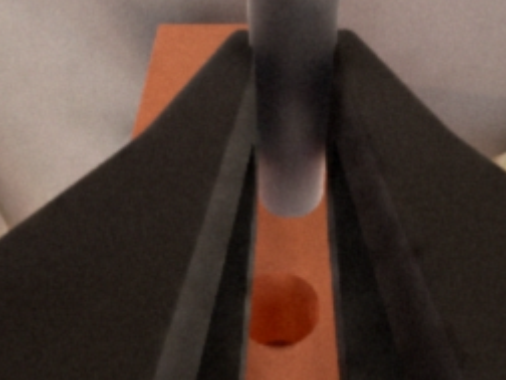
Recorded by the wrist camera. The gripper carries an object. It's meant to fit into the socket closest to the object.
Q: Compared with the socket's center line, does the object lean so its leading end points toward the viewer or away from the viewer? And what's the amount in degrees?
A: 8.1° away
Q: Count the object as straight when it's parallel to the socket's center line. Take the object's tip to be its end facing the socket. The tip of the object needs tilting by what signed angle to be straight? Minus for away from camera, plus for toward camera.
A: +8.1°
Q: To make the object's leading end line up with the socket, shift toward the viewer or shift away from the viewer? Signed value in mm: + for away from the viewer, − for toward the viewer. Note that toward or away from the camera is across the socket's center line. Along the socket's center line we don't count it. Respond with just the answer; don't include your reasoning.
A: -6
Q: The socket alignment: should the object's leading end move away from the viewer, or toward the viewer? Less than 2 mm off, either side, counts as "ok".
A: Toward
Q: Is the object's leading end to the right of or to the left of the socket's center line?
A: Right
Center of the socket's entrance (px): (277, 307)
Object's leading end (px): (290, 195)
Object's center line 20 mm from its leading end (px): (291, 116)
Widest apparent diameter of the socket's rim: 85 px
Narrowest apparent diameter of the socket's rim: 75 px
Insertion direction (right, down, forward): [0.01, 0.69, 0.72]
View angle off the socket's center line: 30.4°
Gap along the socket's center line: 24 mm
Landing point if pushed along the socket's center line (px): (289, 277)
